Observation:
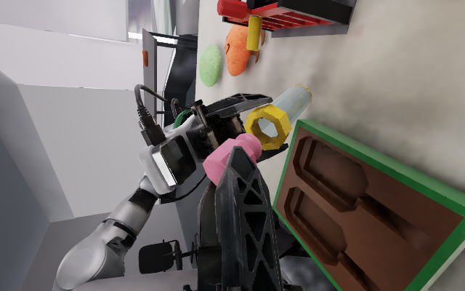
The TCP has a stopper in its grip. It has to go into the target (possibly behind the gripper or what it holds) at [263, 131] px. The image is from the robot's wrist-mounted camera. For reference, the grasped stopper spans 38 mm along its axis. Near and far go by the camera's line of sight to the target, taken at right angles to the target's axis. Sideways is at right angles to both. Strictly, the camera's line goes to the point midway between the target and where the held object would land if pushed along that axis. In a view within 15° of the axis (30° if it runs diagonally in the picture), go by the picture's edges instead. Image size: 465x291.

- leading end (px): [251, 143]
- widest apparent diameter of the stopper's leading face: 27 px
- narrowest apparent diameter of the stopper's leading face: 17 px
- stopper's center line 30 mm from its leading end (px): [226, 168]
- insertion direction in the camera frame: [0.56, -0.49, 0.67]
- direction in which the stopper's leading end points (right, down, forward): [0.60, -0.55, 0.58]
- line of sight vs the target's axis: 39.4°
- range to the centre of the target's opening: 17.1 cm

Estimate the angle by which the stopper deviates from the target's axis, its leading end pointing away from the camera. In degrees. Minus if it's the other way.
-6.3

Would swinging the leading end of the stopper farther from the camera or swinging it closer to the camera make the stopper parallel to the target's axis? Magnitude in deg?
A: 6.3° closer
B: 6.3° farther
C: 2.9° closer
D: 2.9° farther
B

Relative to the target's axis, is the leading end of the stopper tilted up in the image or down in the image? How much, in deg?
up, 0.8°
